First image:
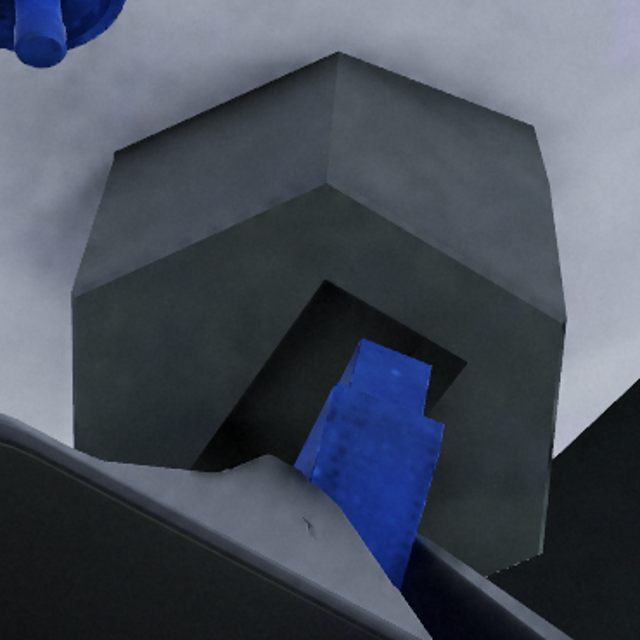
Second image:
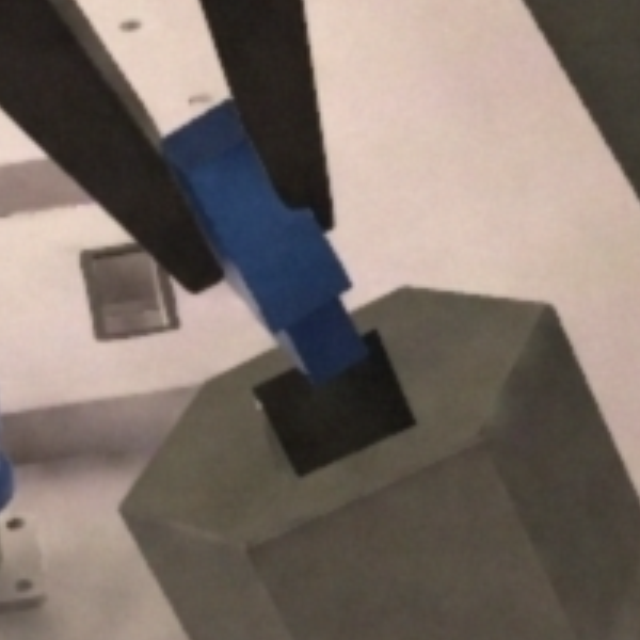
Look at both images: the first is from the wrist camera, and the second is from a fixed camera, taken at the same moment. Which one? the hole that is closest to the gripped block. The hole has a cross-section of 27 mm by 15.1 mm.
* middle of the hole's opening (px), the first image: (315, 430)
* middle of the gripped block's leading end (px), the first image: (356, 428)
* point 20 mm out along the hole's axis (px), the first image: (304, 557)
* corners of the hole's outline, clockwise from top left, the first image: (325, 279), (468, 362), (306, 572), (166, 497)
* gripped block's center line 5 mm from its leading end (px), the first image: (348, 465)
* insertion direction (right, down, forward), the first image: [-0.04, -0.45, 0.89]
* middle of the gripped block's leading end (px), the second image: (310, 335)
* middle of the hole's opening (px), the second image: (330, 405)
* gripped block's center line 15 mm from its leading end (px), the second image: (252, 224)
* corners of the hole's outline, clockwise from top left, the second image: (251, 387), (376, 328), (418, 424), (280, 488)
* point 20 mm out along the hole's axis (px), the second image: (249, 243)
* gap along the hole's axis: 6 mm
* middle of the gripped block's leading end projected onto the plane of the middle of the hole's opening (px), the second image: (333, 381)
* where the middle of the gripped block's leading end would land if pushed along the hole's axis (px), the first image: (358, 394)
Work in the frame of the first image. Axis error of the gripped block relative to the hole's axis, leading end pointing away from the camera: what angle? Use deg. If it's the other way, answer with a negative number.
-8
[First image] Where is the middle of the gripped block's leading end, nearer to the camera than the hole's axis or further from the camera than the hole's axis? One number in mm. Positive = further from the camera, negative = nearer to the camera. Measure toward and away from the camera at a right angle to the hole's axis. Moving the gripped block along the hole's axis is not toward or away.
-4
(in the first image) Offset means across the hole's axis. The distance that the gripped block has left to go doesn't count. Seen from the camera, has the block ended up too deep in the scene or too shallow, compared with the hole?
Too shallow
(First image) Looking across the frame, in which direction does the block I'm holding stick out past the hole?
To the right.
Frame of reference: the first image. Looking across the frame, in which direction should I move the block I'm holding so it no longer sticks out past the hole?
To the left.
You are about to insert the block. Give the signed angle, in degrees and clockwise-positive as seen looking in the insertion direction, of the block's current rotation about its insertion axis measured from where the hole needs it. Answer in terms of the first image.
-10°
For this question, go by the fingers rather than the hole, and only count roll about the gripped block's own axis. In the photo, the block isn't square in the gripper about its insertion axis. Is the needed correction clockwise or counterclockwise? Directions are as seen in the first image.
Clockwise
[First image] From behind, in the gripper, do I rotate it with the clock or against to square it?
with
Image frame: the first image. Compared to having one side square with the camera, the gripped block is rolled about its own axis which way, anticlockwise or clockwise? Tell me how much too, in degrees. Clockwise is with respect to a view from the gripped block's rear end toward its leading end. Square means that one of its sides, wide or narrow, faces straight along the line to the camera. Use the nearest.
clockwise, 13 degrees
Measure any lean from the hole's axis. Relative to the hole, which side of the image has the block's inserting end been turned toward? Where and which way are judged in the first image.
Right
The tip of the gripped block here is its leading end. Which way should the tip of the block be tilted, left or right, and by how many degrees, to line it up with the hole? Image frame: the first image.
Left, 5 degrees
